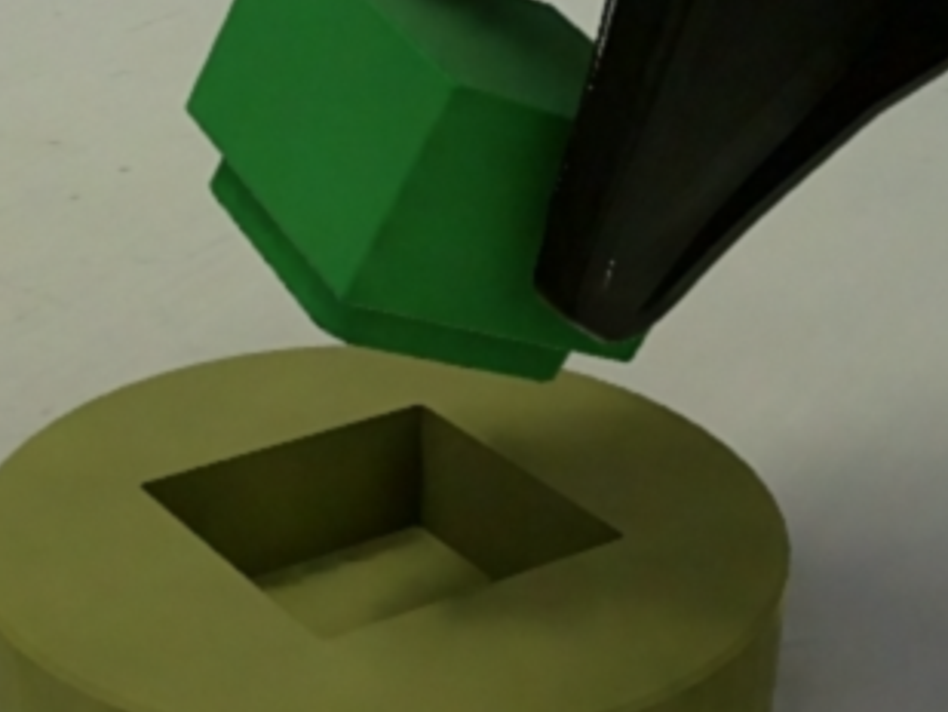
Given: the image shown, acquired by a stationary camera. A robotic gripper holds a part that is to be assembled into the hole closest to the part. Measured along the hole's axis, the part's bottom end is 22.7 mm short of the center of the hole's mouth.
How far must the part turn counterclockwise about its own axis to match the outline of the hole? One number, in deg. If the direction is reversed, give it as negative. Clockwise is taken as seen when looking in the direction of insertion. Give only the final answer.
3.9
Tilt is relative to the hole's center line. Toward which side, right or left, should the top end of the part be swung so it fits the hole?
left
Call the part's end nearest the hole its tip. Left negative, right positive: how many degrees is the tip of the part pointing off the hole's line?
-25.9°
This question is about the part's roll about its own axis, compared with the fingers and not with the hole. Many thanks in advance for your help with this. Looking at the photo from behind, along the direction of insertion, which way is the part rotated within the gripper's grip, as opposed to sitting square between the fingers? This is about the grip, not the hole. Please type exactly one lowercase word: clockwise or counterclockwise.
clockwise
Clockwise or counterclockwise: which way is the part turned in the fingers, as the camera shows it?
clockwise
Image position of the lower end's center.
[380, 283]
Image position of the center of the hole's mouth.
[376, 509]
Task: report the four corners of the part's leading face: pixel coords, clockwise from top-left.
[195, 176], [425, 233], [567, 390], [326, 342]
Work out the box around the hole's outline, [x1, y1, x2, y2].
[136, 402, 626, 641]
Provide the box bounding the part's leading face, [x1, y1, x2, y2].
[195, 176, 567, 390]
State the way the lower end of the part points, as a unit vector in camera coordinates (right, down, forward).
[-0.44, 0.79, 0.43]
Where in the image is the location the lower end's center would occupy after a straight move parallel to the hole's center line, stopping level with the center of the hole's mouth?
[377, 510]
